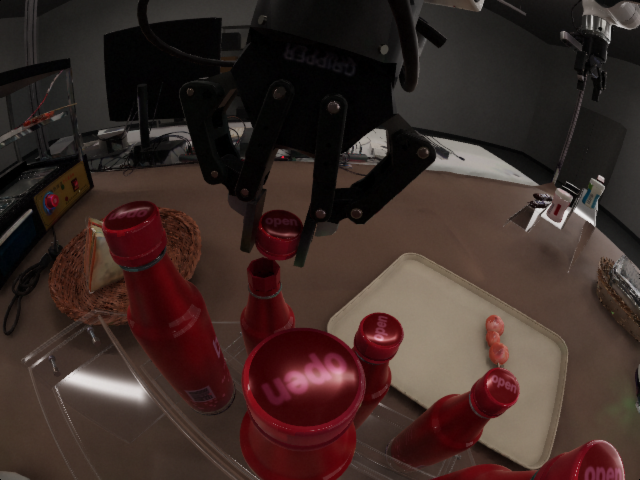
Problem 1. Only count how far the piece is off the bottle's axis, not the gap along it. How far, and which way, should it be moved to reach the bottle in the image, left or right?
10 mm left
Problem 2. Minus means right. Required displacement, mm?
10 mm
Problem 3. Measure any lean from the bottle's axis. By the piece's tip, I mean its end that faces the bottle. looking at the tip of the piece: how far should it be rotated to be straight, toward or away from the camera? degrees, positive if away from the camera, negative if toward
-11°
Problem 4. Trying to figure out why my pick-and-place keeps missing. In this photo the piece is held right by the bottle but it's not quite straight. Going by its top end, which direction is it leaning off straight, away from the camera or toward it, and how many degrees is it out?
Toward the camera, 11°
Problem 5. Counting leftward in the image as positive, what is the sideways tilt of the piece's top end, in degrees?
-8°
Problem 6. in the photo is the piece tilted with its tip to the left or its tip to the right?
left
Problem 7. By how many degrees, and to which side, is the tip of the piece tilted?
8° to the left
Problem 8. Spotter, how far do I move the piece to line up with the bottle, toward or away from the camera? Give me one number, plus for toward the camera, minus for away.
-6 mm
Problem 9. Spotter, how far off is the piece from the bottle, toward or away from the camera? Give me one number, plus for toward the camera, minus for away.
+6 mm
